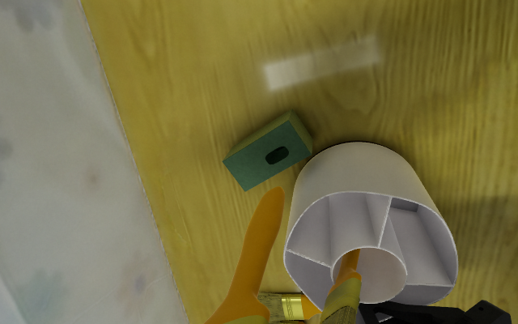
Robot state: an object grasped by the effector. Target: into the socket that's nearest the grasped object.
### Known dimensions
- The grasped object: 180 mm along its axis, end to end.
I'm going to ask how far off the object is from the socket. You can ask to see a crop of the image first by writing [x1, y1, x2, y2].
[200, 100, 360, 260]
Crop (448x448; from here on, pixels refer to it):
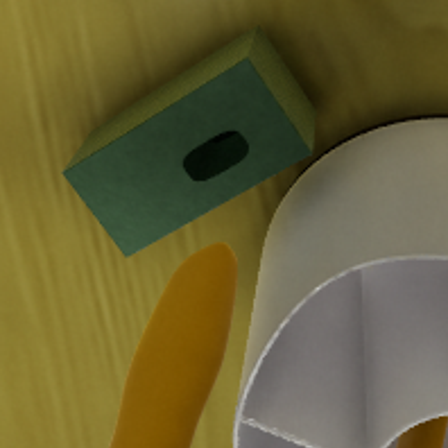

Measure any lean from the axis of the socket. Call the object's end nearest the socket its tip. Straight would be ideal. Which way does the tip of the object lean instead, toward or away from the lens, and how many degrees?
Toward the lens, 2°

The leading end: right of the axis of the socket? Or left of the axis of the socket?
Right

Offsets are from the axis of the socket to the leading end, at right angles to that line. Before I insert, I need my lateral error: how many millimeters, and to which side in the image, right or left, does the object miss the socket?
6.7 mm, right

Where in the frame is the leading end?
[210, 254]

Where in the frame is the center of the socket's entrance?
[215, 156]

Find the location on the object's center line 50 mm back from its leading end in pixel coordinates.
[172, 372]

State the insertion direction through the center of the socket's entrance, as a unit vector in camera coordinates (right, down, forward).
[0.18, -0.39, 0.90]

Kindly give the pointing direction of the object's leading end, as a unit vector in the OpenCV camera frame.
[0.20, -0.42, 0.89]

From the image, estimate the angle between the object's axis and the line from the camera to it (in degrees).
31°

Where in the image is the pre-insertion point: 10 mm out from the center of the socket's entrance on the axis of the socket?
[211, 168]

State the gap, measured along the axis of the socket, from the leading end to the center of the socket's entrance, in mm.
58.9 mm
